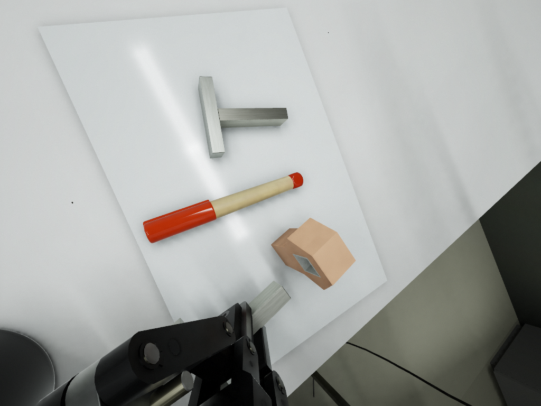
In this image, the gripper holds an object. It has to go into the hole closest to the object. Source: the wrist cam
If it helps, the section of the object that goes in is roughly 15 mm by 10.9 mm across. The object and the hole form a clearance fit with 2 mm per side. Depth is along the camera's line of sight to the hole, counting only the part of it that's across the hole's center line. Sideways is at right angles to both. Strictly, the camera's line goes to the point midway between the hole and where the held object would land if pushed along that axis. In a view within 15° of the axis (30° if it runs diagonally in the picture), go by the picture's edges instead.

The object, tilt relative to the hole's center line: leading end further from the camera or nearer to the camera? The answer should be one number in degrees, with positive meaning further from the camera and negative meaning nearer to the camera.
-0.1

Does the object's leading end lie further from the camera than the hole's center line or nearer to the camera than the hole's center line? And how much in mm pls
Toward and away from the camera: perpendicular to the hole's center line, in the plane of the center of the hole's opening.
Hard to tell from this view: probably between 1.0 mm further and 13.0 mm further. A closer look or another angle would help.
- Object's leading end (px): (282, 288)
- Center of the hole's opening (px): (305, 265)
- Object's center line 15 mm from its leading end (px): (265, 304)
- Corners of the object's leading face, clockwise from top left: (273, 280), (282, 285), (291, 298), (282, 291)
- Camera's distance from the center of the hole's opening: 17.2 cm
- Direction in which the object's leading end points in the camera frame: [0.75, -0.58, 0.32]
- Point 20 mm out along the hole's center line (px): (285, 285)
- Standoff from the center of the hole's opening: 22.6 mm
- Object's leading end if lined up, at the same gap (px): (282, 287)
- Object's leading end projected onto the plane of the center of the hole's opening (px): (304, 266)
